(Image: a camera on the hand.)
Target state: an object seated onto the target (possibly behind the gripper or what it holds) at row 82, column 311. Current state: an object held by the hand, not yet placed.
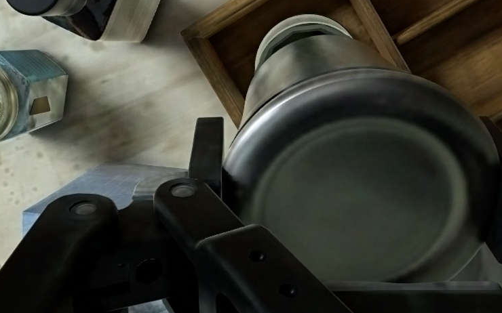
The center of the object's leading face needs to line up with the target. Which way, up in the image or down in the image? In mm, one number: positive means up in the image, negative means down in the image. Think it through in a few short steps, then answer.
Leading end at (321, 109), target at (311, 82)
Gap along the axis ≈ 36.1 mm
Pushed straight on, it lands at (318, 99)
Its miss has a component of 16.6 px down in the image
Scale that way ≈ 2.69 px/mm
Offset = 16.6 / 2.69 = 6.2 mm
Answer: 6.2
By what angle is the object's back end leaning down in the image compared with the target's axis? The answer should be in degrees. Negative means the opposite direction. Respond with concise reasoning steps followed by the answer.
Leading end at (321, 109)
50 mm back along its center line: (350, 187)
If it were straight, that would be at (328, 130)
The difference has a component of 58.4 px down in the image
At about 4.13 px/mm, that's 58.4 / 4.13 = 14.1 mm
Its back end leans asin(14.1 / 50) = 16° that way, so its leading end points up in the image
Answer: 16
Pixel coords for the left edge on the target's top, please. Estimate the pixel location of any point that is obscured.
(254, 82)
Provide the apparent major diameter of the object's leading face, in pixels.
157 px
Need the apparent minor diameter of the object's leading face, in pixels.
140 px
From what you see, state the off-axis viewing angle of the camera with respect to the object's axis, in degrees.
24 deg
